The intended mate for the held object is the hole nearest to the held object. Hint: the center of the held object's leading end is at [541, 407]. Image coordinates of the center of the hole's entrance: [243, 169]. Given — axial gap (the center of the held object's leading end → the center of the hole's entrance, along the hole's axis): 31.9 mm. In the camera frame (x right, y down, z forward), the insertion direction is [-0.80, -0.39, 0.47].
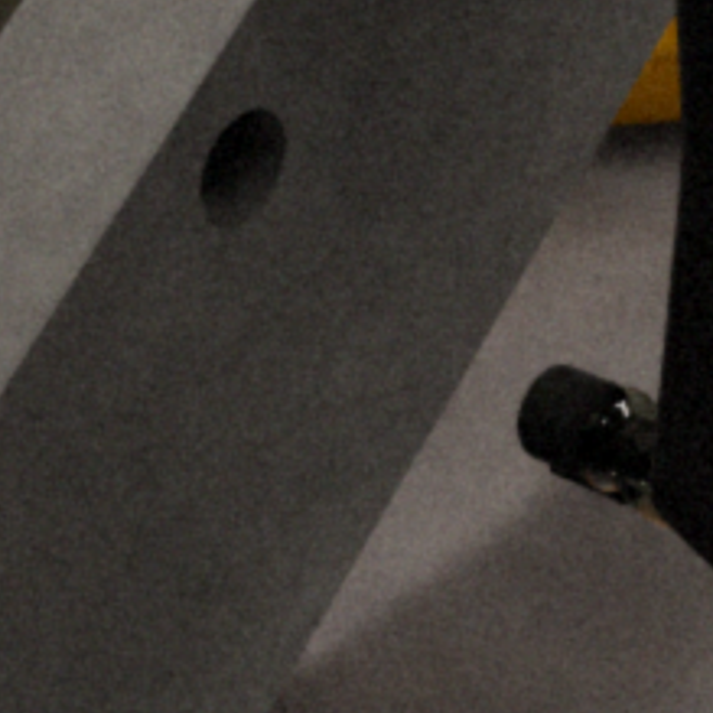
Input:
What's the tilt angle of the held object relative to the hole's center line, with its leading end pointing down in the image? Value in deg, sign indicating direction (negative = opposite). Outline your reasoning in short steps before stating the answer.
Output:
Leading end at [541, 407]
10 mm back along its center line: [650, 452]
If it were straight, that would be at [653, 463]
The difference has a component of 9.5 px up in the image
At about 13.22 px/mm, that's 9.5 / 13.22 = 0.7 mm
Its back end leans asin(0.7 / 10) = 4° that way, so its leading end points down in the image
Answer: 4
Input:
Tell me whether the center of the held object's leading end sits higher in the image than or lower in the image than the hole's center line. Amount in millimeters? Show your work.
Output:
Leading end at [541, 407], hole at [243, 169]
Gap along the axis ≈ 31.9 mm
Pushed straight in, it lands at [241, 256]
Its miss has a component of 79.3 px down in the image
Scale that way ≈ 11.36 px/mm
Offset = 79.3 / 11.36 = 7.0 mm
Answer: 7.0 mm lower
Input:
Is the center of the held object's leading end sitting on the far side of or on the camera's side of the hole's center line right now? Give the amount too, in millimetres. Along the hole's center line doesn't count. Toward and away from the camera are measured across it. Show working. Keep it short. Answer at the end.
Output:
Leading end at [541, 407], hole at [243, 169]
Gap along the axis ≈ 31.9 mm
Pushed straight in, it lands at [241, 256]
Its miss has a component of 35.3 px away from the camera
Scale that way ≈ 6.43 px/mm
Offset = 35.3 / 6.43 = 5.5 mm
Answer: 5.5 mm to the far side
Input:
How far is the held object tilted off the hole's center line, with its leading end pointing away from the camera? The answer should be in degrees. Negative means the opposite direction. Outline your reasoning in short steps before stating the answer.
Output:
Leading end at [541, 407]
10 mm back along its center line: [650, 452]
If it were straight, that would be at [653, 463]
The difference has a component of 5.3 px towards the camera
At about 3.61 px/mm, that's 5.3 / 3.61 = 1.5 mm
Its back end leans asin(1.5 / 10) = 9° that way, so its leading end points away from the camera
Answer: 9
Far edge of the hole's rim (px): [275, 186]
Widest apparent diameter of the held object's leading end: 100 px
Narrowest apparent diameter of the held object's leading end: 48 px
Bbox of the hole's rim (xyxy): [199, 108, 285, 228]
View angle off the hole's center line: 55°
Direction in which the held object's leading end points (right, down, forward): [-0.75, -0.29, 0.59]
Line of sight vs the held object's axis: 61°
